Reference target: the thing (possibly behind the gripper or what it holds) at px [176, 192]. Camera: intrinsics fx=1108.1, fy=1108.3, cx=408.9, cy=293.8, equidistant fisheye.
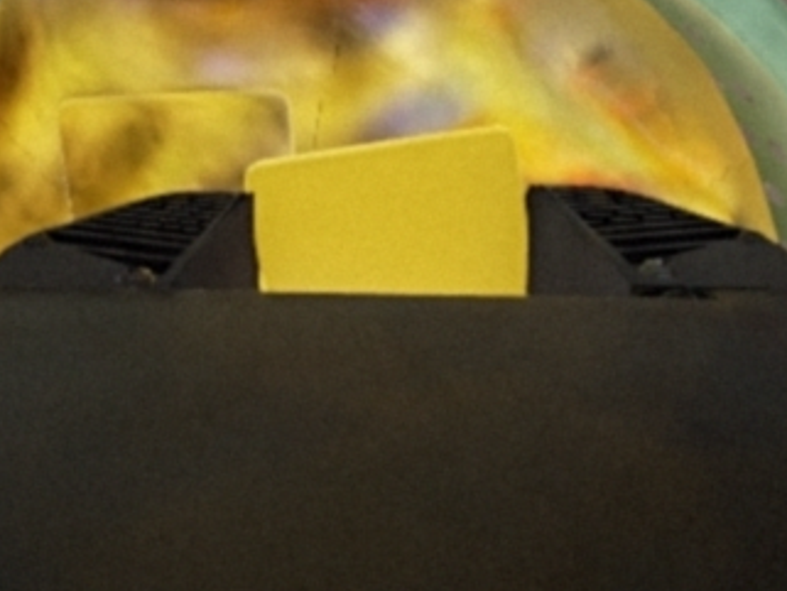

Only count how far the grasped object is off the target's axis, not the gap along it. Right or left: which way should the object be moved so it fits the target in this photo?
left

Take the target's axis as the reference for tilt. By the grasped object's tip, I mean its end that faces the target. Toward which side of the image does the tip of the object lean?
Right

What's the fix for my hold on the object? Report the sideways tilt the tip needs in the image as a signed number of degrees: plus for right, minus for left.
-4°

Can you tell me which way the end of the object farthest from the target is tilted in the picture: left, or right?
Left

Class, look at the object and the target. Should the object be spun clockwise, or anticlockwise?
clockwise

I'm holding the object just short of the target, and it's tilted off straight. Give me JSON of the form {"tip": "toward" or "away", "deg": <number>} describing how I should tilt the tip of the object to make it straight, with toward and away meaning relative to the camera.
{"tip": "toward", "deg": 14}

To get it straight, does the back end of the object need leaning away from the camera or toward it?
Away from the camera

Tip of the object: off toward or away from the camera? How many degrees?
Away, 14°
